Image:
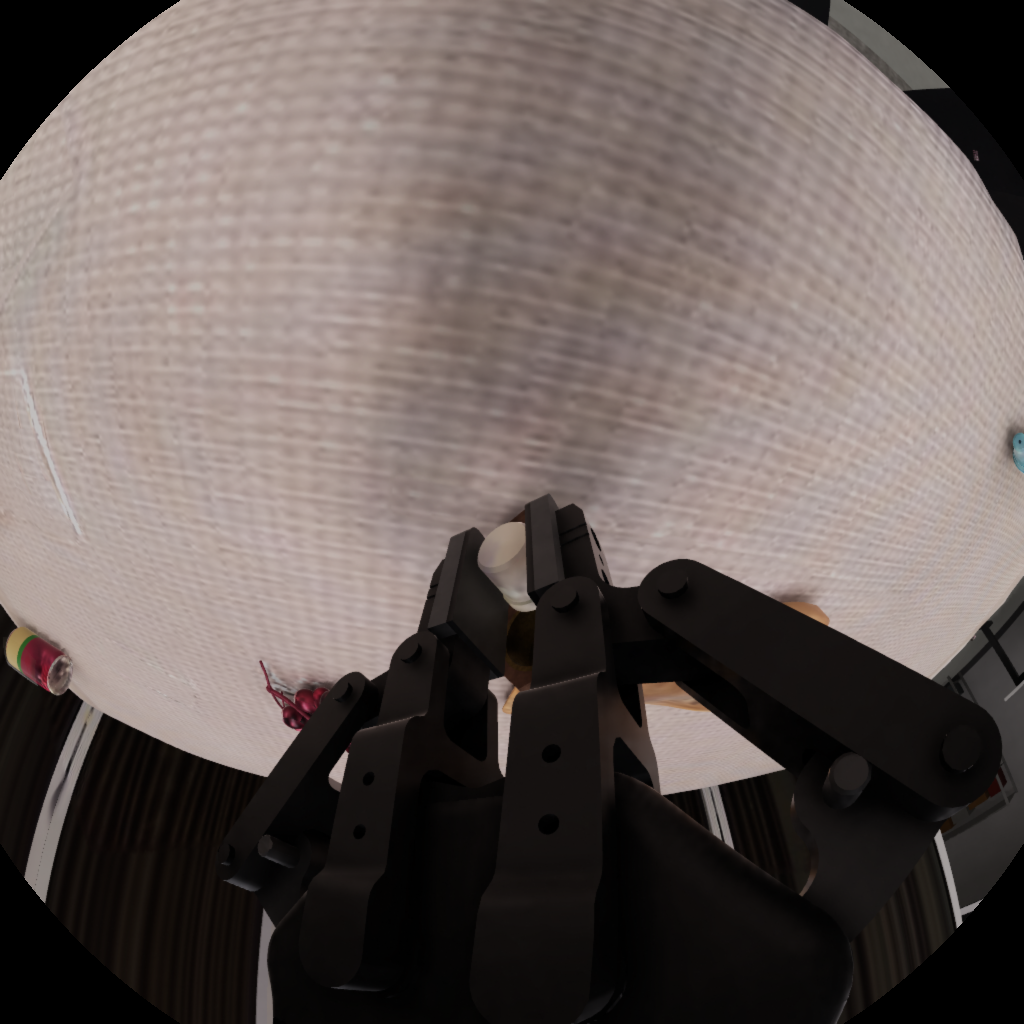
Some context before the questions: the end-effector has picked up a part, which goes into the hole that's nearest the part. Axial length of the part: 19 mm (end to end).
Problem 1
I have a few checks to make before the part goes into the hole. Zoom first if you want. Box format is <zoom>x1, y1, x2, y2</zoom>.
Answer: <zoom>430, 470, 670, 710</zoom>
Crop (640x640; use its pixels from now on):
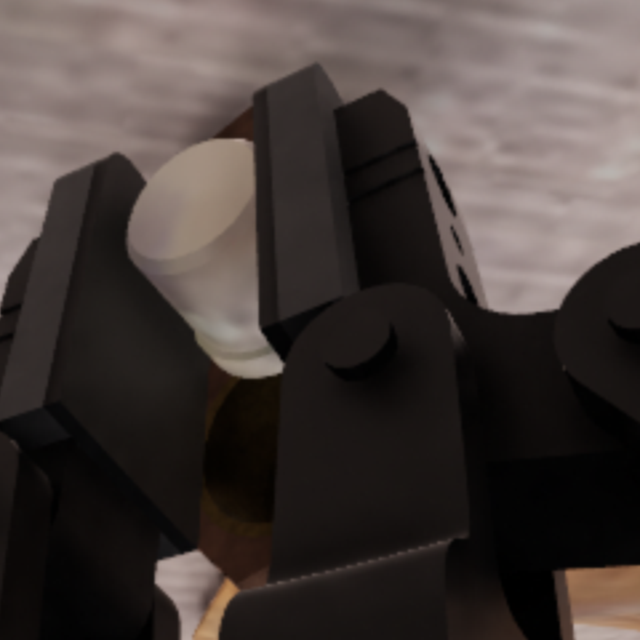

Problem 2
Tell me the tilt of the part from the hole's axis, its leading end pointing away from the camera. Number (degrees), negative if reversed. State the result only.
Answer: 7

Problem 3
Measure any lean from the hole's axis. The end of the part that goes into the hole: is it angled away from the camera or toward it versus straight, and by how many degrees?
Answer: Away from the camera, 7°

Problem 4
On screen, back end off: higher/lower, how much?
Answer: Higher, 10°

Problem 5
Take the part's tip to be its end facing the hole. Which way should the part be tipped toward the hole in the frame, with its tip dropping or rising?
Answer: rising

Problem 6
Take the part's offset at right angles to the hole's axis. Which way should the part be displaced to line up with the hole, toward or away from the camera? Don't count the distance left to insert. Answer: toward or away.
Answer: away

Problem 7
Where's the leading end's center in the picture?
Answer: (279, 309)

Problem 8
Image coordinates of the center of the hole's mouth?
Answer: (276, 432)

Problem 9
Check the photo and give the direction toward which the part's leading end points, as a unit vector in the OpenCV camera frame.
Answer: [0.48, 0.69, 0.55]

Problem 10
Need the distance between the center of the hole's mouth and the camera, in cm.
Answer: 12.7 cm

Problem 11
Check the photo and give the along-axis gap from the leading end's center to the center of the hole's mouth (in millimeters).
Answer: 12

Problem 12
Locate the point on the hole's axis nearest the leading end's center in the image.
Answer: (207, 386)

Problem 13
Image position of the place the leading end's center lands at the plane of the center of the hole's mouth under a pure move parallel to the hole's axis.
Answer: (344, 359)
